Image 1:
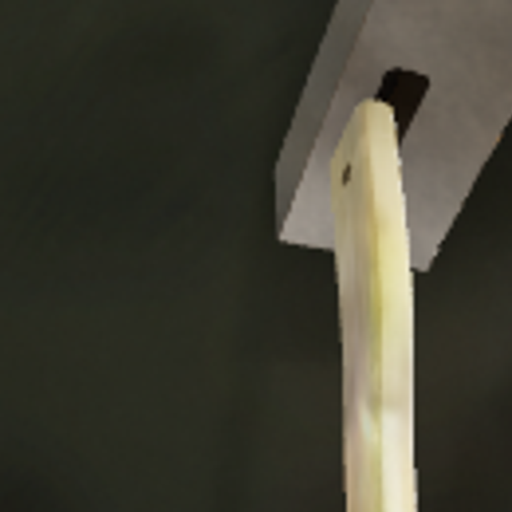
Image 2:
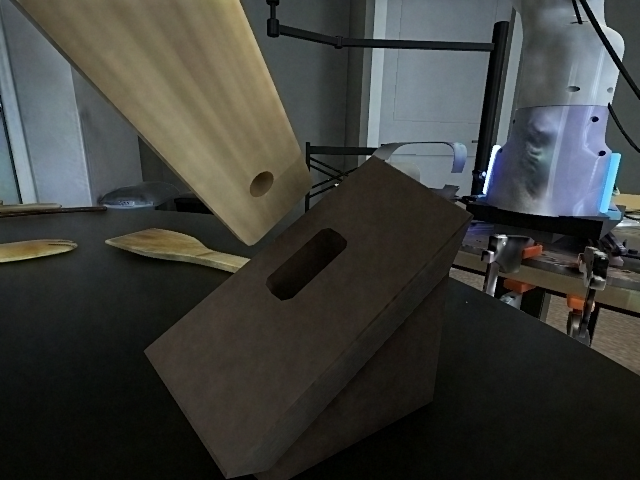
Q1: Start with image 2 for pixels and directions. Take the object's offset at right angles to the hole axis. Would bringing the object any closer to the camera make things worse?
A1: No
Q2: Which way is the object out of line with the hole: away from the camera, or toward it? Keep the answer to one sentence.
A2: It is out of line away from the camera.
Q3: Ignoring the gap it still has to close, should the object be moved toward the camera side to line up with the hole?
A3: Yes
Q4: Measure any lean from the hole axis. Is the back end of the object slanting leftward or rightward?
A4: It slants leftward.
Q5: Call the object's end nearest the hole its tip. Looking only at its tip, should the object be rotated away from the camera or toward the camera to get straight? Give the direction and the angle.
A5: Toward the camera, 5°
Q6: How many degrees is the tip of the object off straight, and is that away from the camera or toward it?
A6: 5°, away from the camera
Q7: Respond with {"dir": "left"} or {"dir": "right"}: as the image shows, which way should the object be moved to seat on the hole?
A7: {"dir": "right"}
